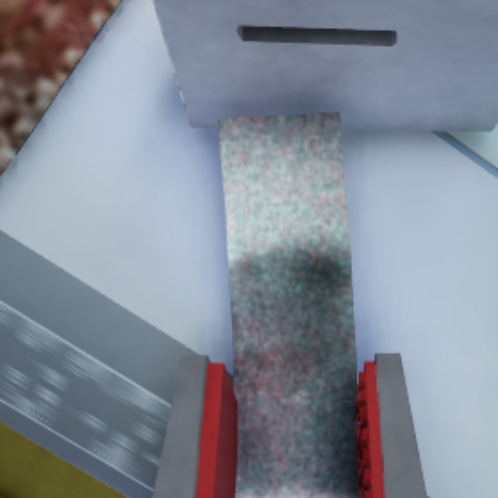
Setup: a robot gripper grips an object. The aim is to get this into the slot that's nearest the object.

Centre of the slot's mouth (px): (318, 36)
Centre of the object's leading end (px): (279, 115)
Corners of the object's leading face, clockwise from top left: (219, 115), (337, 111), (337, 114), (220, 119)
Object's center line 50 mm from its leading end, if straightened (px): (289, 345)
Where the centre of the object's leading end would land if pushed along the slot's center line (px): (278, 102)
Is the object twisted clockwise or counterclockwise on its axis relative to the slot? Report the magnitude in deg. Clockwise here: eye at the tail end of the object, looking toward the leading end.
Counterclockwise, 6 degrees
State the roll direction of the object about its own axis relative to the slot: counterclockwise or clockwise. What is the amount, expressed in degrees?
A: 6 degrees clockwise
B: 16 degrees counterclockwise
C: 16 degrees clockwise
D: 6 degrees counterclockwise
D
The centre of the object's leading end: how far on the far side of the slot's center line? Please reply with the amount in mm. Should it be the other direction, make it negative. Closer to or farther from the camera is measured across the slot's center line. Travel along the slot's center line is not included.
21
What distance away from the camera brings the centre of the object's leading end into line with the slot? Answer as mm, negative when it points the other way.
-21
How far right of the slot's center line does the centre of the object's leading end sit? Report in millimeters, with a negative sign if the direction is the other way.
-9
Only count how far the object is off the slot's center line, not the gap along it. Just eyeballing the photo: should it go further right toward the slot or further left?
It should go further right.
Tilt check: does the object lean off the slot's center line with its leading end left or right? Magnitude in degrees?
0 degrees
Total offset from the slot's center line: 23 mm
